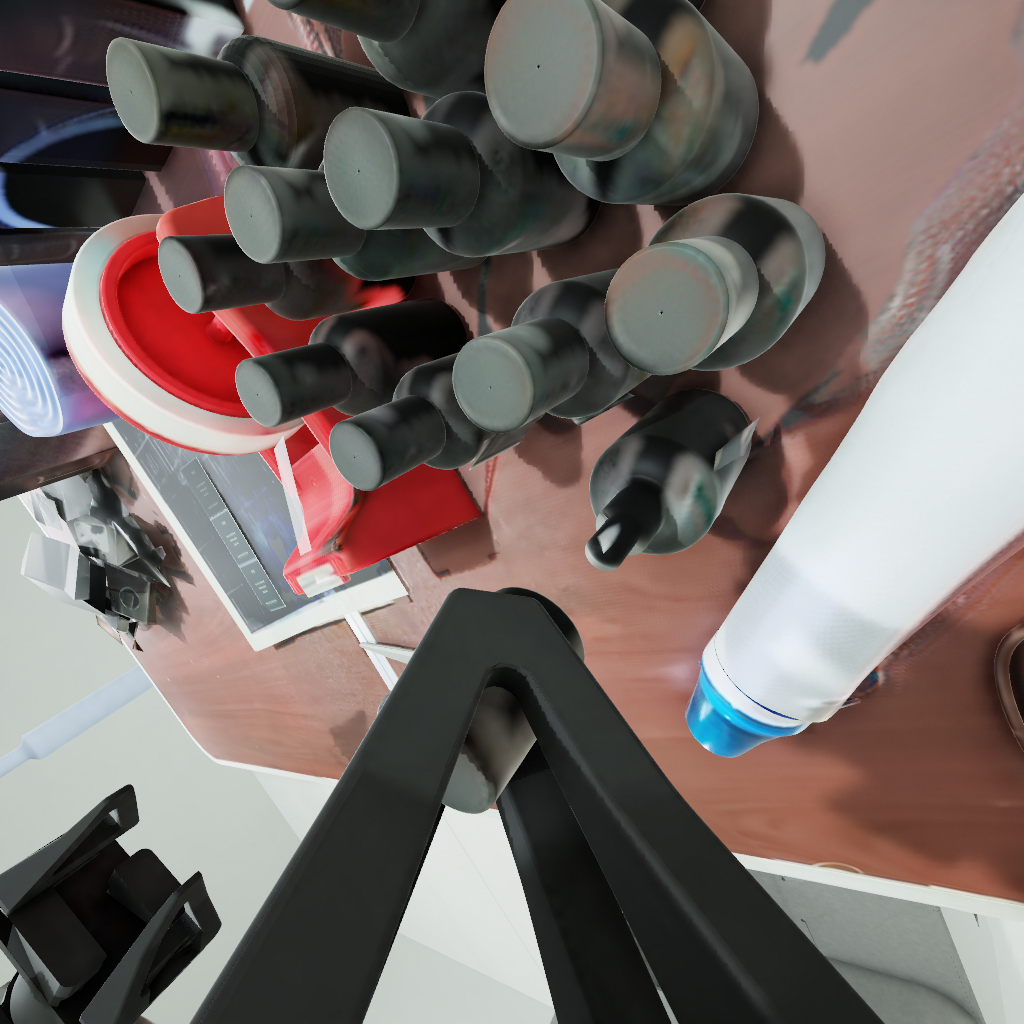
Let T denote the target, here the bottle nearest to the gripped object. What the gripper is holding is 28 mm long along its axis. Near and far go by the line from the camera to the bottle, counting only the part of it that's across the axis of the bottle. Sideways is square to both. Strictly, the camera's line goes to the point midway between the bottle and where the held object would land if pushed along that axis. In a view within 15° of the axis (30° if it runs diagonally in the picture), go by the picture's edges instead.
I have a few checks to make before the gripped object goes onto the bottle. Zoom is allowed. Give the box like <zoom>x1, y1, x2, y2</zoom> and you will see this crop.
<zoom>390, 460, 670, 740</zoom>
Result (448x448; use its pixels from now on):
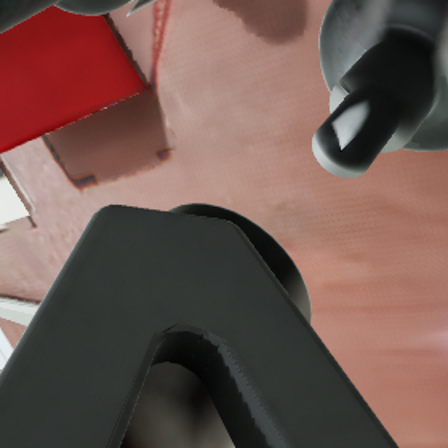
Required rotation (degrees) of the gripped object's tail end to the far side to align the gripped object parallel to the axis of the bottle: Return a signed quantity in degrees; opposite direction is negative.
0
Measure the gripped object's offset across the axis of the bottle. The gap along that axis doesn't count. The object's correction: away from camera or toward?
Away from the camera.
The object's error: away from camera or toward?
Toward the camera.
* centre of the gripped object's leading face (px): (228, 280)
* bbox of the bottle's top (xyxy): [311, 122, 370, 178]
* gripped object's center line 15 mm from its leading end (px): (152, 372)
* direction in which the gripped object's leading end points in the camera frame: [0.53, -0.42, 0.74]
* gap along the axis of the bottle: 33.3 mm
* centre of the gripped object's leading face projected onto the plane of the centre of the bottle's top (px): (345, 138)
